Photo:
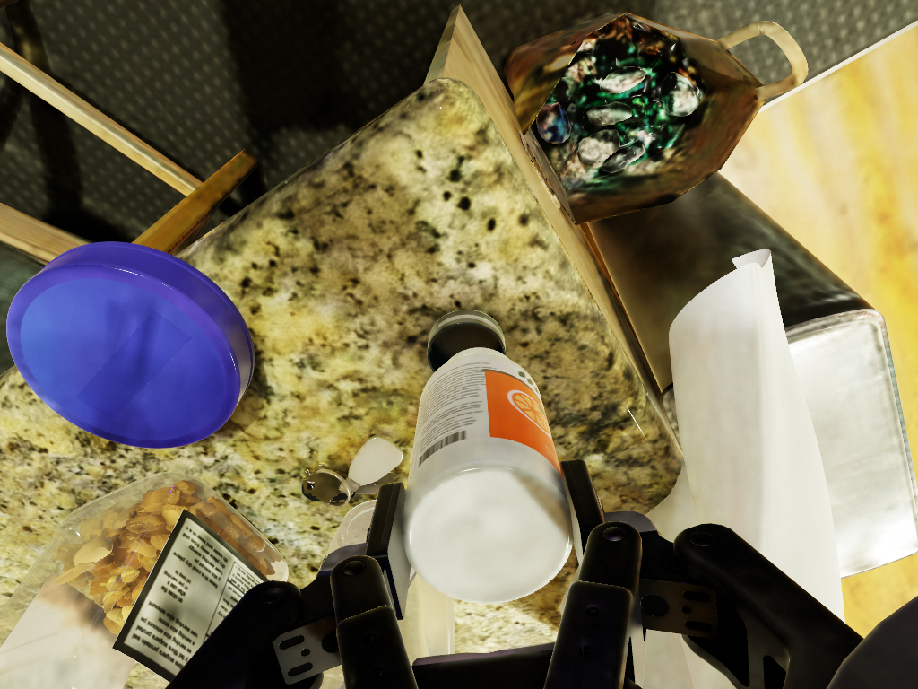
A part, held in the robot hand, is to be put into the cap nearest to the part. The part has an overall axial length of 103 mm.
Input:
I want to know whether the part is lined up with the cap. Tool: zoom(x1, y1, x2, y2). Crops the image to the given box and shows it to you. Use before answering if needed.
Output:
zoom(170, 129, 730, 689)
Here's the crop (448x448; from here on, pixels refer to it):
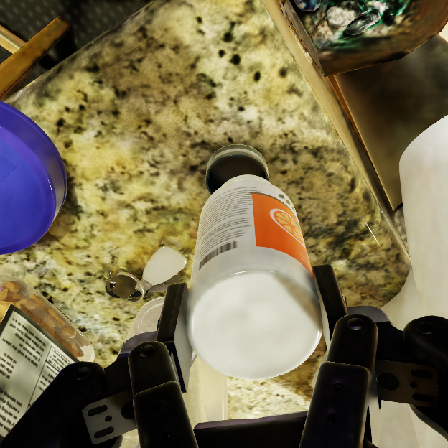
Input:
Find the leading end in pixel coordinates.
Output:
[247, 205]
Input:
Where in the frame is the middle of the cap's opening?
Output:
[237, 181]
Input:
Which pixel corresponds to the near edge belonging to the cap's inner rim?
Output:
[236, 156]
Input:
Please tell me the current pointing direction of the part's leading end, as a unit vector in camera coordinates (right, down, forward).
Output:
[0.01, -0.36, 0.93]
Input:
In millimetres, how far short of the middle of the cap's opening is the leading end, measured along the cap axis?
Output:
36.1 mm
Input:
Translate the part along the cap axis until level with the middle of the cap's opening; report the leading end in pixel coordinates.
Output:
[246, 170]
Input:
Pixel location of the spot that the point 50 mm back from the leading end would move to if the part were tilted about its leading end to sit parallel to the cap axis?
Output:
[248, 269]
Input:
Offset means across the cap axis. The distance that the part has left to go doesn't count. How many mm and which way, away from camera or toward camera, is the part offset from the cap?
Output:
8.5 mm toward the camera.
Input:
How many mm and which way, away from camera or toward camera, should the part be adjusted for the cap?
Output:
8.5 mm away from the camera.
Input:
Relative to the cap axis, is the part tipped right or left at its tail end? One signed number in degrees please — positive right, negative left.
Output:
1
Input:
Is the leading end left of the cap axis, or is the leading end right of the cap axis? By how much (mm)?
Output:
right, 6.0 mm
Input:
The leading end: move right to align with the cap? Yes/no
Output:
no
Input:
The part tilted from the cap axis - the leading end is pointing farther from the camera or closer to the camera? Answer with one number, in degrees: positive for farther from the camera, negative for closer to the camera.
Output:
12
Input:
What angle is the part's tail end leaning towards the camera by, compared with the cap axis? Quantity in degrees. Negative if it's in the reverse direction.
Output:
12
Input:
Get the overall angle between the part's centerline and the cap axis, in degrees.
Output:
12 degrees
